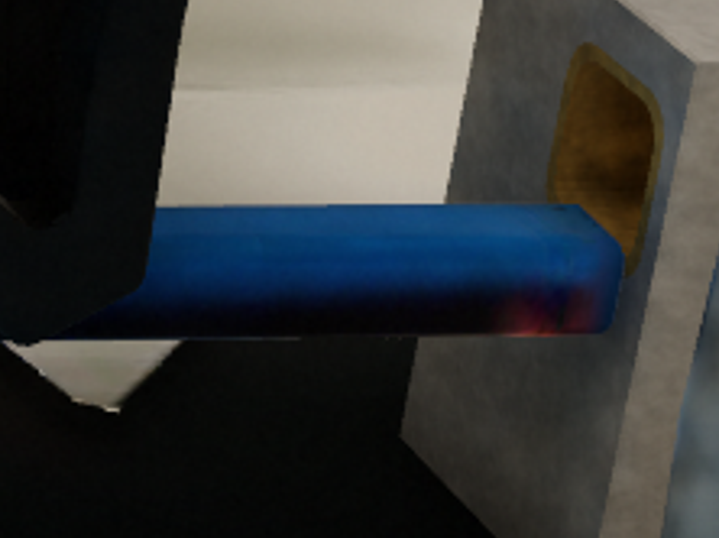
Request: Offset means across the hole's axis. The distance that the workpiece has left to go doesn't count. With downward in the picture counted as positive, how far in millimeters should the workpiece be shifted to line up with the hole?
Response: -12 mm
